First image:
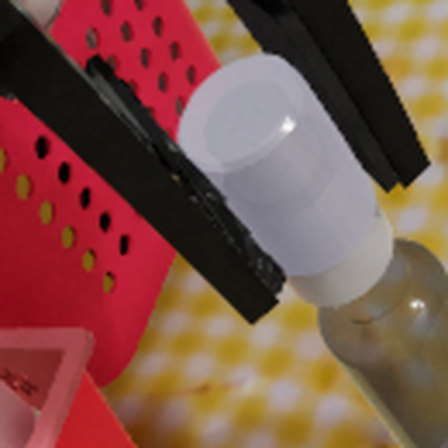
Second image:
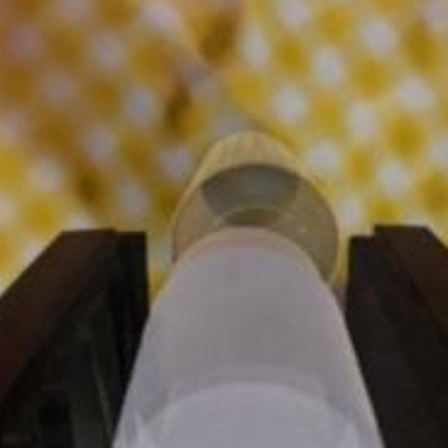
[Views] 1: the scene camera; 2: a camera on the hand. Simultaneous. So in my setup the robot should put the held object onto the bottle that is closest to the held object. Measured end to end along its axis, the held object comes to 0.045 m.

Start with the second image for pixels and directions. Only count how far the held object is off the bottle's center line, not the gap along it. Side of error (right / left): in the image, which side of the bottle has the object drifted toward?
Left
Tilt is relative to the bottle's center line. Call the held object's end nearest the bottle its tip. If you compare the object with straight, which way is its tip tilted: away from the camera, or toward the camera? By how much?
Toward the camera, 2 degrees
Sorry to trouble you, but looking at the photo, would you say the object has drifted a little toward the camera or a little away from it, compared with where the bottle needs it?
away
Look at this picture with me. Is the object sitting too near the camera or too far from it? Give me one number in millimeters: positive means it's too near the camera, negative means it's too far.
-2.5 mm
